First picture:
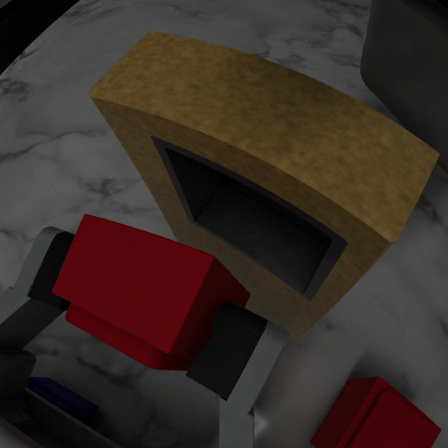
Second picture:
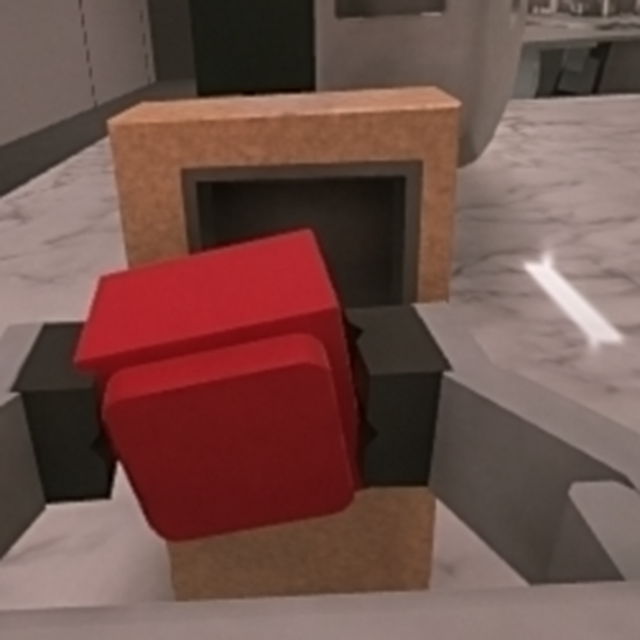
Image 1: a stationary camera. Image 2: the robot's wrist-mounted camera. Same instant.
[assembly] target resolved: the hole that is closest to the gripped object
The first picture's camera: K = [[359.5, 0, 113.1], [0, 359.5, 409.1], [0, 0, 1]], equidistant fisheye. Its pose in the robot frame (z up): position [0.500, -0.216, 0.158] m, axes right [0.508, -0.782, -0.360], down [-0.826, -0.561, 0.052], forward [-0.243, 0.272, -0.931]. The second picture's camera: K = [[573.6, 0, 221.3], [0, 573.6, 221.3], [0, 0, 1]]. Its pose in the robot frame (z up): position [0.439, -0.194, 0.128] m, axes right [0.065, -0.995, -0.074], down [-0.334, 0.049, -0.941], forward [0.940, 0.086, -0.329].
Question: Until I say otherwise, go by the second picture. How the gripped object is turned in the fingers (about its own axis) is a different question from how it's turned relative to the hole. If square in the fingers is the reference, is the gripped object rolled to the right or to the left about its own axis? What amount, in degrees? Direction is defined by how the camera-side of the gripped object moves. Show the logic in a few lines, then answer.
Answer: Across its leading end, its midline runs from (131, 356) to (327, 315)
Square in the fingers, that would run from (127, 342) to (328, 330)
So it's rolled about 11° to the left
Answer: left, 11°
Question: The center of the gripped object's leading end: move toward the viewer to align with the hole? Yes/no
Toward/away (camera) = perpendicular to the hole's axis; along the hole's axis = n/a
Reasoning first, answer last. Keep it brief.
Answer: The second picture: leading end at (228, 336), hole at (300, 273)
The first picture: leading end at (175, 253), hole at (247, 226)
Let g be the gap along the axis, d the offset away from the second picture's camera, and s the offset to the right in the second picture
s ≈ -10.1 mm
In the second picture it looks 10.5 mm out along the axis: 0.42 g + 0.9 d + 0.11 s = 10.5
In the first picture it looks 14.9 mm out along the axis: 0.93 g + 0.35 d - 0.03 s = 14.9
Solving: g = 13.1 mm, d = 6.8 mm
Answer: yes
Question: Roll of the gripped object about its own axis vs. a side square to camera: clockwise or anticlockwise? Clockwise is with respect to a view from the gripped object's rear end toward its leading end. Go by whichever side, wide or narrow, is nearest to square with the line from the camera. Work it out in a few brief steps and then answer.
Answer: Across its leading end, its midline runs from (131, 356) to (327, 315)
Square to the camera, that would run from (127, 342) to (328, 330)
So it's rolled about 10° anticlockwise
Answer: anticlockwise
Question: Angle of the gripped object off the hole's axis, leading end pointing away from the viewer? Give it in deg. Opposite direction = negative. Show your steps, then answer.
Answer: Leading end at (228, 336)
20 mm back along its center line: (234, 436)
If it were straight, that would be at (205, 420)
The difference has a component of 12.4 px away from the viewer
At about 6.45 px/mm, that's 12.4 / 6.45 = 1.9 mm
Its rear end leans asin(1.9 / 20) = 5° that way, so its leading end points toward the viewer
Answer: -5
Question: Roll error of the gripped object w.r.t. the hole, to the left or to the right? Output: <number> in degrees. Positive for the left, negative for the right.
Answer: +9
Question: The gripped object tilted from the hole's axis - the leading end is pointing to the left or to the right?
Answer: left
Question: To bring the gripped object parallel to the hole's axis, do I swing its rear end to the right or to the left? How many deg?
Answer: left, 11°
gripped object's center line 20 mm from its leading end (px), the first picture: (140, 330)
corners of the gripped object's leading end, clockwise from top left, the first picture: (83, 212), (214, 255), (251, 294), (151, 252)
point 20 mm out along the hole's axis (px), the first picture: (194, 298)
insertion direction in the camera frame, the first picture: [0.57, -0.78, -0.26]
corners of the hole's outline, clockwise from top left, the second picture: (194, 181), (406, 174), (400, 361), (211, 357)
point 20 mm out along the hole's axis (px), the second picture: (297, 333)
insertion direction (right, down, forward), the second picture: [0.15, -0.34, 0.93]
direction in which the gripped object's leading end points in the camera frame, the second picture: [-0.03, -0.45, 0.89]
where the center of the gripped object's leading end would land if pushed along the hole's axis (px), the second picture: (238, 298)
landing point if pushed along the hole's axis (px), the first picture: (206, 211)
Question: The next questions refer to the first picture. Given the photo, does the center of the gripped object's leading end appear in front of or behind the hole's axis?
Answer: behind
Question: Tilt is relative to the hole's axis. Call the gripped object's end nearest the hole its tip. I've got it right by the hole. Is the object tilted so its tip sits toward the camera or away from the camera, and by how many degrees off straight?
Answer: Tip toward the camera, 4°
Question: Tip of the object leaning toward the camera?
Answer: Yes
